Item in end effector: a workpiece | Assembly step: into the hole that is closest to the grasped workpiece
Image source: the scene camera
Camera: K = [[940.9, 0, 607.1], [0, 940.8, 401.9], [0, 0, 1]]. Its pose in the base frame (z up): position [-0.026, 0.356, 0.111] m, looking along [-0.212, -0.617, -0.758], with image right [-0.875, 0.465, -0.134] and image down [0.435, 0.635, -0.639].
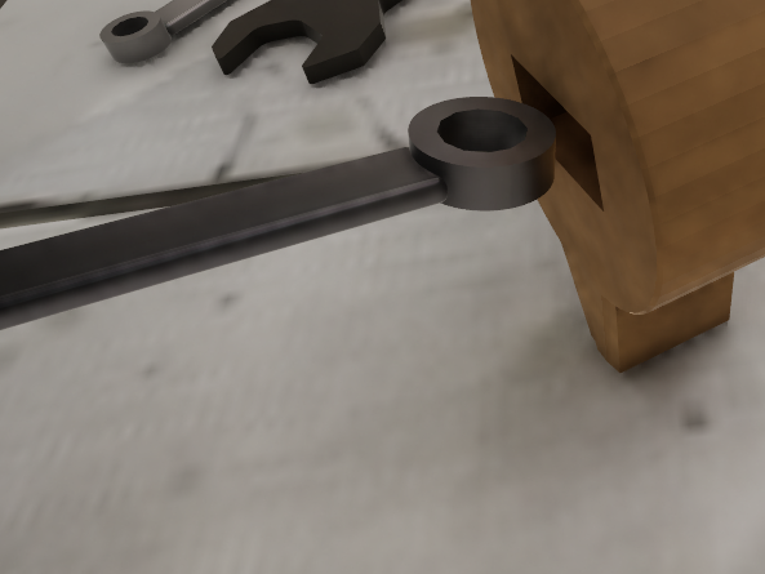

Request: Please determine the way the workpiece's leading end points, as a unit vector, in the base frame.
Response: [-0.96, -0.14, -0.23]
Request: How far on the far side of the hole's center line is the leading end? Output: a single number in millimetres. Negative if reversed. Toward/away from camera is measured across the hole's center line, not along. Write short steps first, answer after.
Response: Leading end at (543, 135), hole at (556, 131)
Gap along the axis ≈ 1.7 mm
Pushed straight in, it lands at (555, 130)
Its miss has a component of 0.4 px away from the camera
Scale that way ≈ 2.18 px/mm
Offset = 0.4 / 2.18 = 0.2 mm
Answer: 0.2
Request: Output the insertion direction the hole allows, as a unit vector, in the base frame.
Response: [-1.00, 0.00, 0.00]
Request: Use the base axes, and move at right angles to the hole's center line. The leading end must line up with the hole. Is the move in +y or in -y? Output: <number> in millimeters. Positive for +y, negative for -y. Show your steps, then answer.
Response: Move down in the image ≈ 0.2 mm, along [0.00, 0.57, -0.82]
Move away from the camera ≈ -0.2 mm, along [0.00, -0.82, -0.57]
y: 0.2 × 0.57 + -0.2 × -0.82 = 0.3 mm
Answer: 0.3
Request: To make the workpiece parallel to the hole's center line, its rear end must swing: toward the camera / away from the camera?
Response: away
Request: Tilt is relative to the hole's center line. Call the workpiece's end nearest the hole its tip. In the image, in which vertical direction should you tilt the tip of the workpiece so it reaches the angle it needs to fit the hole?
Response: Up
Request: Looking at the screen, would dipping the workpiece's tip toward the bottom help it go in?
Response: No
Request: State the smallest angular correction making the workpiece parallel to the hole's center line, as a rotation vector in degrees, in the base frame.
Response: [0, 13, -8]
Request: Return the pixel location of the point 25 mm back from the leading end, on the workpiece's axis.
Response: (360, 185)
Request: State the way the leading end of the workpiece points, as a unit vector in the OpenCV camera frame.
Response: [0.81, -0.36, 0.46]
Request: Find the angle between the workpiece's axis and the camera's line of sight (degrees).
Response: 61°
